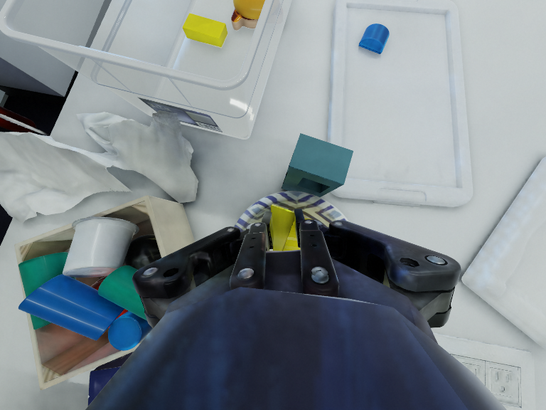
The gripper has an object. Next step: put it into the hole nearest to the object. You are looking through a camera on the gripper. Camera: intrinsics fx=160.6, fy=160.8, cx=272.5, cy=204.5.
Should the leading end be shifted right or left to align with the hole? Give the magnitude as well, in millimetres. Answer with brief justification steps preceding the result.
Leading end at (283, 208), hole at (312, 186)
Gap along the axis ≈ 33.3 mm
Pushed straight in, it lands at (293, 178)
Its miss has a component of 20.3 px left
Scale that way ≈ 0.96 px/mm
Offset = 20.3 / 0.96 = 21.1 mm
Answer: 21.1 mm right
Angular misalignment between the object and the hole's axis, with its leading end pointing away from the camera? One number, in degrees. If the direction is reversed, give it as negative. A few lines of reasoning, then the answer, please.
If it were straight, the object would be seen about 83° from end-on
It's seen about 92° from end-on
Its tail end leans 92 - 83 = 9° away from the camera, so its leading end points towards the camera
Answer: -9
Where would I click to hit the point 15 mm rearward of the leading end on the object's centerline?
(278, 222)
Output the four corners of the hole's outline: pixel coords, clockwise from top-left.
(302, 177), (330, 186), (320, 193), (297, 185)
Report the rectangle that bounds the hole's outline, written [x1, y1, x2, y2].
[297, 177, 330, 193]
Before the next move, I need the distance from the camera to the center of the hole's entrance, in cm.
17.7 cm
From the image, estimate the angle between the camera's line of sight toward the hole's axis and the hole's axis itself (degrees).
72
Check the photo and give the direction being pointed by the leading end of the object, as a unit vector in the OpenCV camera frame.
[0.34, -0.94, -0.04]
